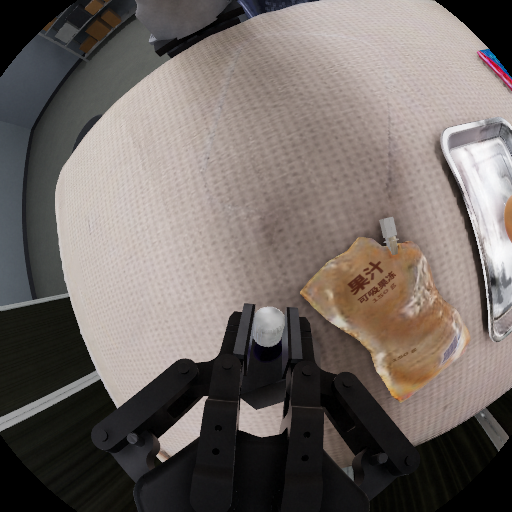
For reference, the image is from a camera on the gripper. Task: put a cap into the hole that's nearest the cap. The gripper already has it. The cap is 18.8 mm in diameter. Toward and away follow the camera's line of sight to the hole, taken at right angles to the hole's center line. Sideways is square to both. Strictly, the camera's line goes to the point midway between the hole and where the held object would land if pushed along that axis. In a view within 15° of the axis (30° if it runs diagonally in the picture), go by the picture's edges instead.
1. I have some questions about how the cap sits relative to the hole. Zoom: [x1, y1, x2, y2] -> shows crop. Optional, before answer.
[230, 290, 330, 390]
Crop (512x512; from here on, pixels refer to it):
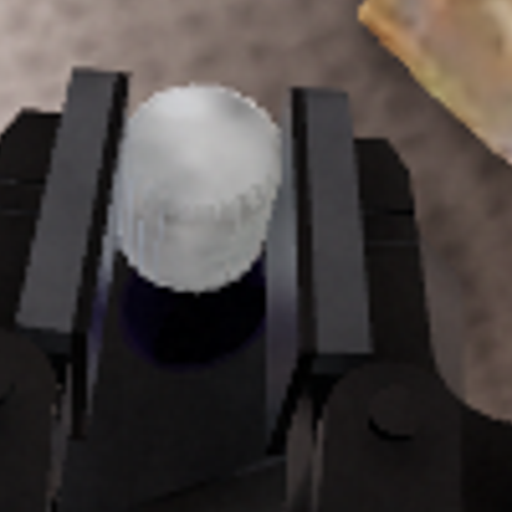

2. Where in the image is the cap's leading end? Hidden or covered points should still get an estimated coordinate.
(190, 229)

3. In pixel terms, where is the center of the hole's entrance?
(196, 298)

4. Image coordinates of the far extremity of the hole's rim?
(168, 247)

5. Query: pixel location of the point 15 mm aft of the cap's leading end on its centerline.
(199, 168)

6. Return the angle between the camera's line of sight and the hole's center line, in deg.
35.6

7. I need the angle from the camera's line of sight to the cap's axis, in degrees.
28.7

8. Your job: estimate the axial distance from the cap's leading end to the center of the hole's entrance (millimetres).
6.3

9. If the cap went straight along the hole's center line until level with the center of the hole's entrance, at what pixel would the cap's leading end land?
(204, 254)

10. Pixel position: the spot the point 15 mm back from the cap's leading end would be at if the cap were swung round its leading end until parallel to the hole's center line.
(153, 159)

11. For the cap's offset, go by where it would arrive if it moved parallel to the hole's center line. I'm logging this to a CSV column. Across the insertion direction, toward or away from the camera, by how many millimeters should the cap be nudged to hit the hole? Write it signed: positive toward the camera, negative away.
5.7

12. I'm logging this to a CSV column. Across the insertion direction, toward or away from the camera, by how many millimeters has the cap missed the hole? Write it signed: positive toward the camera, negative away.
-5.7

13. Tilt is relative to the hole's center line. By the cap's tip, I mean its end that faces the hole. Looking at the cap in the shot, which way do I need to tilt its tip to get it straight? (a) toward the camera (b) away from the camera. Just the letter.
a

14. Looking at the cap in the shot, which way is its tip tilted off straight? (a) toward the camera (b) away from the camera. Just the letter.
b

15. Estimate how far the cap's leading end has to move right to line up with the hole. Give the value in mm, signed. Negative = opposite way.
-3.7

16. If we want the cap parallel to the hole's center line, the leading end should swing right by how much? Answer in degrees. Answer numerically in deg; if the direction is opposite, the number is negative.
+16.1

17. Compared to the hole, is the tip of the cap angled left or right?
Left.

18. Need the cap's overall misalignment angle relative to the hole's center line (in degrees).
22.1
